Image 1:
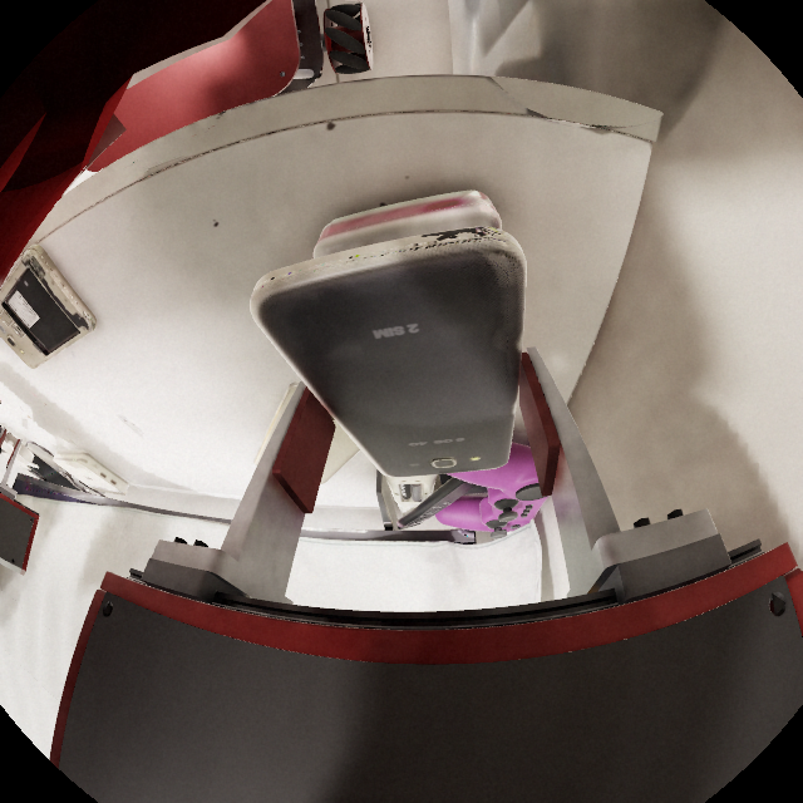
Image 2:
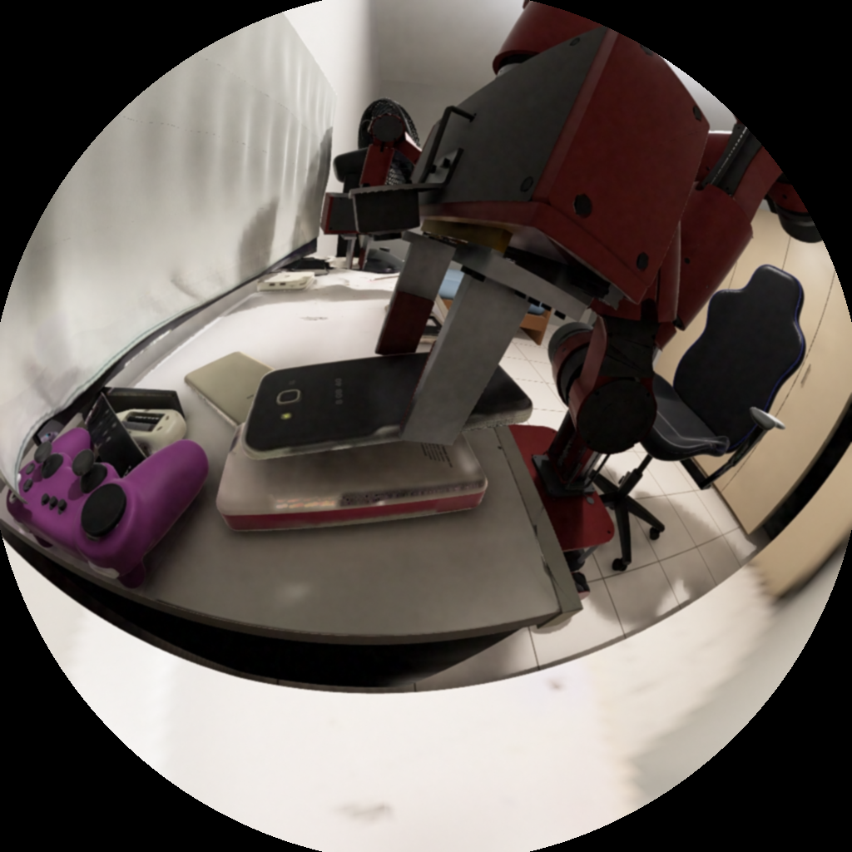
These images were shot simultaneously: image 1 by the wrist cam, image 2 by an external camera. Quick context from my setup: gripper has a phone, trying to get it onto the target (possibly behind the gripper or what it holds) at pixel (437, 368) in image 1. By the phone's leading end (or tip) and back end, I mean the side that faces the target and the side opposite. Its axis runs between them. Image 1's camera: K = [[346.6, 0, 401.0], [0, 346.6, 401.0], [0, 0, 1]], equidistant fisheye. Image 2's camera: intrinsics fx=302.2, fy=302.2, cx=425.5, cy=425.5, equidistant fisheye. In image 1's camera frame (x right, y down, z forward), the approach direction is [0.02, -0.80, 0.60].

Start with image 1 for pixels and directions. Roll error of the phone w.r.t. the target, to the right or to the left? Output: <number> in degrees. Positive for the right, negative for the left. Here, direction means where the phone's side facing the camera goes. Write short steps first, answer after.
Across its leading end, its midline runs from (338, 407) to (514, 386)
Matched to the target, that would run from (338, 408) to (514, 385)
So it's rolled about 1° to the right
So: 1
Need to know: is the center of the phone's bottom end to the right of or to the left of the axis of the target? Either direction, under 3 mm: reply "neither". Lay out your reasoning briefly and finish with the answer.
Leading end at (423, 397), target at (437, 368)
Gap along the axis ≈ 32.0 mm
Pushed straight on, it lands at (421, 341)
Its miss has a component of 14.2 px to the left
Scale that way ≈ 2.12 px/mm
Offset = 14.2 / 2.12 = 6.7 mm
So: left
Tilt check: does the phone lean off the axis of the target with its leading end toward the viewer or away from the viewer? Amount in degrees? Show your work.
Leading end at (423, 397)
10 mm back along its center line: (424, 420)
If it were straight, that would be at (424, 418)
The difference has a component of 1.7 px away from the viewer
At about 1.48 px/mm, that's 1.7 / 1.48 = 1.1 mm
Its back end leans asin(1.1 / 10) = 6° that way, so its leading end points toward the viewer
So: 6 degrees toward
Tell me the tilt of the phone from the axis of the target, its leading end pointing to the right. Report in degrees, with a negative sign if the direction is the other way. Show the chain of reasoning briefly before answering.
Leading end at (423, 397)
10 mm back along its center line: (424, 420)
If it were straight, that would be at (424, 418)
The difference has a component of 0.2 px to the right
At about 2.65 px/mm, that's 0.2 / 2.65 = 0.1 mm
Its back end leans asin(0.1 / 10) = 1° that way, so its leading end points to the left
So: -1
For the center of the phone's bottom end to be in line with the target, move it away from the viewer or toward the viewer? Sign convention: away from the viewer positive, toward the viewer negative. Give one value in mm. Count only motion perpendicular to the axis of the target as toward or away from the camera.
18.8
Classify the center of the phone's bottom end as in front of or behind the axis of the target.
in front
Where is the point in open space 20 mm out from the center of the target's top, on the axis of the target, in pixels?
(439, 401)
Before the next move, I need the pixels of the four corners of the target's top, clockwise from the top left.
(315, 255), (494, 218), (505, 436), (406, 448)
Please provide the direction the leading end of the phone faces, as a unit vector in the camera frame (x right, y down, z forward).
[0.00, -0.86, 0.51]
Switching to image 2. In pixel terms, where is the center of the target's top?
(349, 449)
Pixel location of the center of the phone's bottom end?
(385, 398)
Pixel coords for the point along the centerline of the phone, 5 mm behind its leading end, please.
(384, 390)
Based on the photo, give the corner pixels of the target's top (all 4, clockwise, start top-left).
(238, 420), (449, 410), (487, 479), (216, 501)
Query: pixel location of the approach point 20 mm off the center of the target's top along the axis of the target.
(348, 422)
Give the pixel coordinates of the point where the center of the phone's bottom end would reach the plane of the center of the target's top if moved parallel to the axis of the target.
(381, 442)
